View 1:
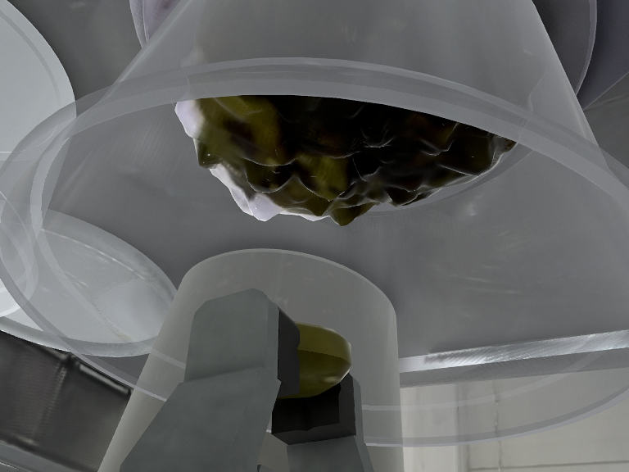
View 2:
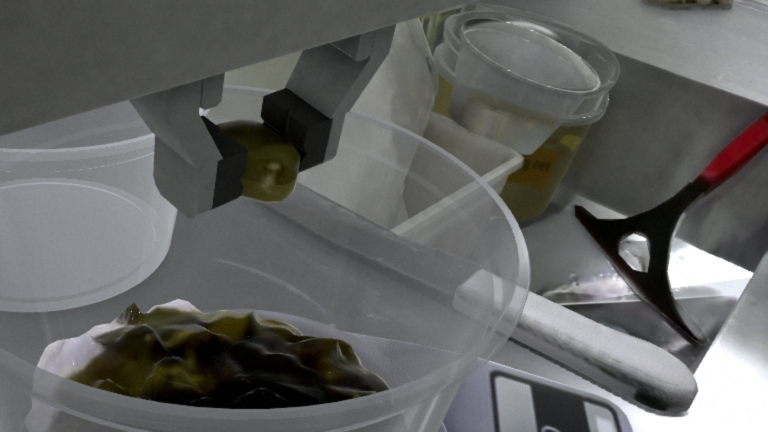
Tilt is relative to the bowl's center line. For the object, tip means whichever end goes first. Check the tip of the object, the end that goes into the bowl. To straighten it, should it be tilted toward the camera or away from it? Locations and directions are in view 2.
Toward the camera

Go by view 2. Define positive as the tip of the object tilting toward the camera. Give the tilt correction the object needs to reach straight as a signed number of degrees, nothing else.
7.4

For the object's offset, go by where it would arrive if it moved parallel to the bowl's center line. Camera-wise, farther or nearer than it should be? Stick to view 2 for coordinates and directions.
Farther

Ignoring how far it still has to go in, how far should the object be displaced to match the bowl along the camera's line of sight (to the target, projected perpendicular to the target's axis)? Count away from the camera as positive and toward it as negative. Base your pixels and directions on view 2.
-8.3 mm

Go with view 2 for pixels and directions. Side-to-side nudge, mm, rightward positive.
-1.3 mm

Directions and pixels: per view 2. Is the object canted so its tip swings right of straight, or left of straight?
Left

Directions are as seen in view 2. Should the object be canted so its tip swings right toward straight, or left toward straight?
Right

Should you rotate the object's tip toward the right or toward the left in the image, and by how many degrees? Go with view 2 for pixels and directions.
Toward the right, 1.6°
